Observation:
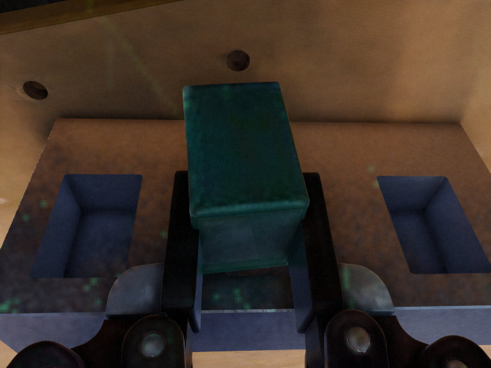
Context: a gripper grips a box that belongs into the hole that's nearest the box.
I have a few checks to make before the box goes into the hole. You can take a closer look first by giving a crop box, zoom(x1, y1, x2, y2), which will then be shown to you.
zoom(110, 80, 380, 350)
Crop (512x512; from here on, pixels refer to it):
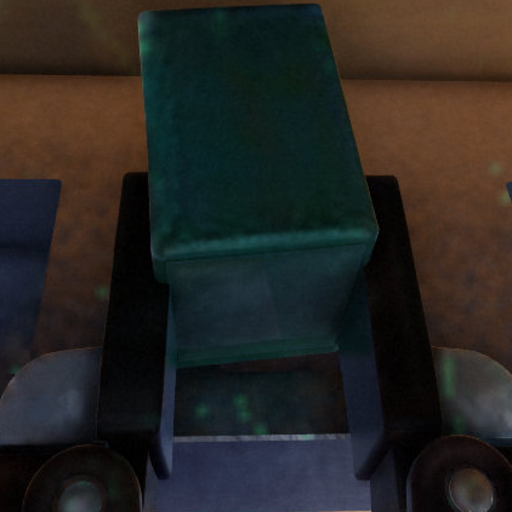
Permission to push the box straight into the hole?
Not yet. Tilt the box's rear end 6 degrees farther from the camera, pivoting on its leading end. Turn it 5 degrees clockwise, as seen from its rear end. Move the box 10.2 mm right and 2.7 mm farther from the camera. Then slide it straight in.
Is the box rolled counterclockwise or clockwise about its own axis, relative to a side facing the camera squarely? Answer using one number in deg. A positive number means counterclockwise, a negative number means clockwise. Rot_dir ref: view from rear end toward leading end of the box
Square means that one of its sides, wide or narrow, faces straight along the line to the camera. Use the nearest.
9
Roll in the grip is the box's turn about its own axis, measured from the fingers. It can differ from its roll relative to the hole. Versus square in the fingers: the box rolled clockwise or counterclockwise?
counterclockwise
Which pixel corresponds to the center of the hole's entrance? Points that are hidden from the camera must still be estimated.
(296, 265)
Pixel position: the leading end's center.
(240, 253)
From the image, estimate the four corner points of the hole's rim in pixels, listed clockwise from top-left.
(217, 180), (358, 180), (390, 370), (217, 371)
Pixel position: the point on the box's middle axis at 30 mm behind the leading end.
(244, 147)
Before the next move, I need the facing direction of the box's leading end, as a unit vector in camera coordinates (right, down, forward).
[-0.04, 0.57, 0.82]
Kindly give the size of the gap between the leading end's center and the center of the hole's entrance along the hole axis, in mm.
5.5 mm
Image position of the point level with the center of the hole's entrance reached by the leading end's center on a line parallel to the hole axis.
(239, 271)
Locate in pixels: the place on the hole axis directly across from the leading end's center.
(298, 248)
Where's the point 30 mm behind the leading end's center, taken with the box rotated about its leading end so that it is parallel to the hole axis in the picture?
(247, 132)
